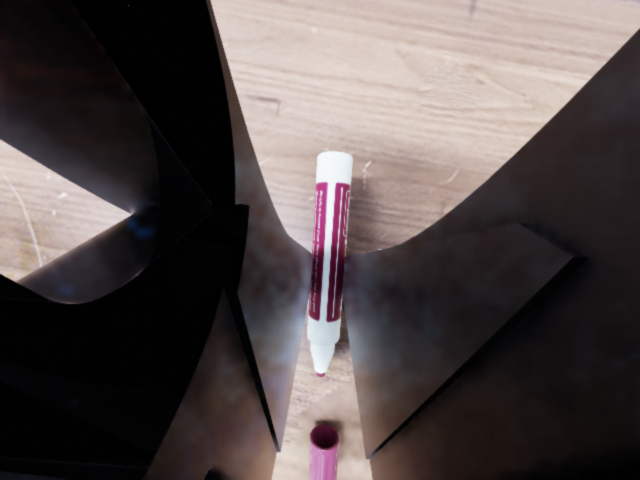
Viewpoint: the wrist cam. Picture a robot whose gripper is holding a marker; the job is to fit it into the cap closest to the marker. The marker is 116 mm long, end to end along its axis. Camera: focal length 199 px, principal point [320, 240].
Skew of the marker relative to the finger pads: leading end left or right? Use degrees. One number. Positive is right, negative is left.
1
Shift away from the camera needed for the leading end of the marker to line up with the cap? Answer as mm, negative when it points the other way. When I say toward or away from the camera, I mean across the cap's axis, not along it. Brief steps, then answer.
Leading end at [320, 376], cap at [324, 436]
Gap along the axis ≈ 35.7 mm
Pushed straight in, it lands at [316, 446]
Its miss has a component of 11.0 px toward the camera
Scale that way ≈ 1.67 px/mm
Offset = 11.0 / 1.67 = 6.6 mm
Answer: 6.6
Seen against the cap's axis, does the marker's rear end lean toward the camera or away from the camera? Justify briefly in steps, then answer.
If it were straight, the marker would be seen about 60° from end-on
It's seen about 48° from end-on
Its rear end leans 60 - 48 = 12° toward the camera, so its leading end points away from the camera
Answer: toward
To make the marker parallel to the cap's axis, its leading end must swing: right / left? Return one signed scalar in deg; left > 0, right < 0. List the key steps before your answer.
Leading end at [320, 376]
50 mm back along its center line: [326, 289]
If it were straight, that would be at [325, 284]
The difference has a component of 1.4 px right
At about 1.84 px/mm, that's 1.4 / 1.84 = 0.8 mm
Its rear end leans asin(0.8 / 50) = 1° that way, so its leading end points left
Answer: -1
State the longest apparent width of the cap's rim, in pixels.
26 px
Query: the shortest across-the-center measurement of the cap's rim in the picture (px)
22 px
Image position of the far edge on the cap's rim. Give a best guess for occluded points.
[325, 425]
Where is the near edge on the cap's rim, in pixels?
[324, 448]
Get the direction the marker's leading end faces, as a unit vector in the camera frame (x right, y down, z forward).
[-0.06, 0.99, 0.13]
